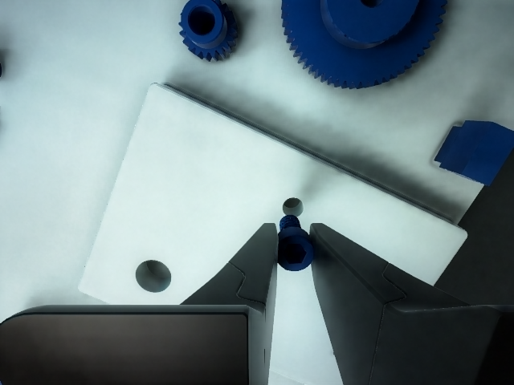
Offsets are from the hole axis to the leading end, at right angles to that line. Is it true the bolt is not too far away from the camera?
No

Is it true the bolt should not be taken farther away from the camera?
Yes

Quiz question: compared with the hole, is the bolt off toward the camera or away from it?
Away from it

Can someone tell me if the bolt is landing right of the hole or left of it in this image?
It's landing left of it.

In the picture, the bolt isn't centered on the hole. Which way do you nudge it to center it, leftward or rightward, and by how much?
Rightward, 3.0 mm
